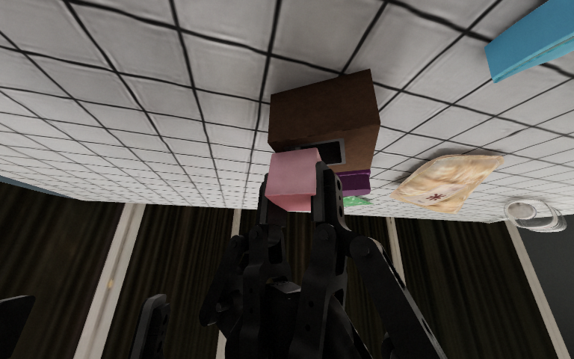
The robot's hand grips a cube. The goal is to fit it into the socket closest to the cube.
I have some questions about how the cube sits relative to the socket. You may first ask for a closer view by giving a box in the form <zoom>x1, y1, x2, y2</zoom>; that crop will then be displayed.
<zoom>230, 100, 370, 240</zoom>
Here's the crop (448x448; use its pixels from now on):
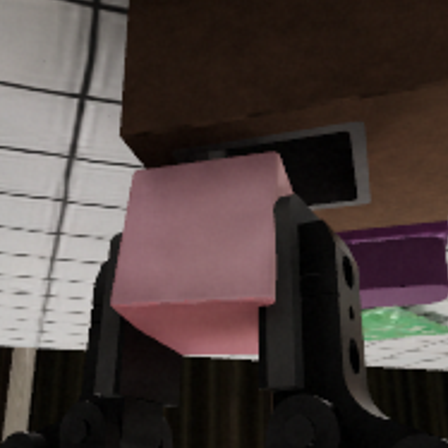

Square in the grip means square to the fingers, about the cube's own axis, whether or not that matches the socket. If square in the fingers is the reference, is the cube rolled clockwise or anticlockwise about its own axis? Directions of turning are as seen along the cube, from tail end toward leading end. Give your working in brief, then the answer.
Across its leading end, its midline runs from (159, 206) to (294, 191)
Square in the fingers, that would run from (165, 213) to (290, 184)
So it's rolled about 11° clockwise
So: Clockwise

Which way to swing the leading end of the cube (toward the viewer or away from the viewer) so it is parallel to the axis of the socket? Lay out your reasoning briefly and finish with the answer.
Leading end at (223, 199)
30 mm back along its center line: (213, 320)
If it were straight, that would be at (224, 325)
The difference has a component of 4.1 px toward the viewer
At about 1.14 px/mm, that's 4.1 / 1.14 = 3.6 mm
Its tail end leans asin(3.6 / 30) = 7° that way, so its leading end points away from the viewer
So: Toward

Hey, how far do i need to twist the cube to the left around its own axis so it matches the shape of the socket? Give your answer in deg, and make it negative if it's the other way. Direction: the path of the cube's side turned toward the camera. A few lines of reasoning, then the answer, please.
Across its leading end, its midline runs from (159, 206) to (294, 191)
Matched to the socket, that would run from (158, 205) to (294, 193)
So it's rolled about 3° to the left
So: -3

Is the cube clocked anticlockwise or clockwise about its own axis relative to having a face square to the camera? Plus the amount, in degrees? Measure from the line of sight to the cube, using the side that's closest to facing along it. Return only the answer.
20° anticlockwise

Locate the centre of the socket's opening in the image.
(278, 179)

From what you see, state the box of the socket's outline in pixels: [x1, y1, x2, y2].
[187, 130, 358, 215]

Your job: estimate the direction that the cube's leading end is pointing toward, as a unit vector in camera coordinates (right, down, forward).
[0.11, -0.89, 0.45]

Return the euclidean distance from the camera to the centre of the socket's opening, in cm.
13.6 cm

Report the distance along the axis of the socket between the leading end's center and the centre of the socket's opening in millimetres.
4.3 mm

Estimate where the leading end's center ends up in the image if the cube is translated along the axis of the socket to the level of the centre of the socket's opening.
(223, 183)
